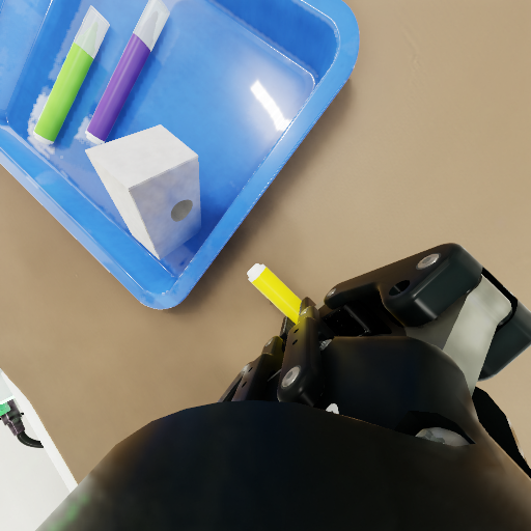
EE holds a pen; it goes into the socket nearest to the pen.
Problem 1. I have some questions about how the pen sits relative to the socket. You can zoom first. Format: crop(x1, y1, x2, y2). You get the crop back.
crop(130, 170, 310, 350)
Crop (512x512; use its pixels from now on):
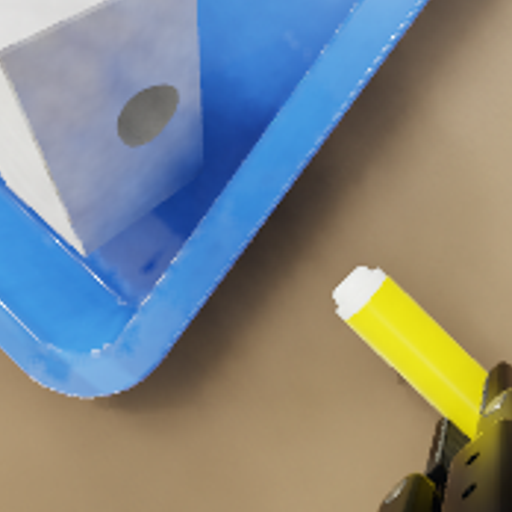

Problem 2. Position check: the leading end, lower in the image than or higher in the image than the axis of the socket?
higher

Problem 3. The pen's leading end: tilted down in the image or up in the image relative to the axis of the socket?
up

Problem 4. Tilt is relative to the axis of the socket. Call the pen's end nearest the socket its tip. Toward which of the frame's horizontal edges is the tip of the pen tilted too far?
Toward the top edge
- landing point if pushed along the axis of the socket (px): [152, 110]

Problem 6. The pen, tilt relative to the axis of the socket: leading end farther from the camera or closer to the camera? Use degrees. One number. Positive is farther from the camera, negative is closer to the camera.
-12.7

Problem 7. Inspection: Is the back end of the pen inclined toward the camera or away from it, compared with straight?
The back end is inclined 12.7° away from the camera.
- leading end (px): [345, 279]

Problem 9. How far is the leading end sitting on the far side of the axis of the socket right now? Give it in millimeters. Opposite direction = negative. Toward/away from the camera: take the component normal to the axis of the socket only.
-0.3
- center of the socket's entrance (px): [148, 115]
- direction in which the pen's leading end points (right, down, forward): [-0.72, -0.69, -0.11]
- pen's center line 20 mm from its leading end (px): [403, 335]
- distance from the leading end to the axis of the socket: 1.7 mm
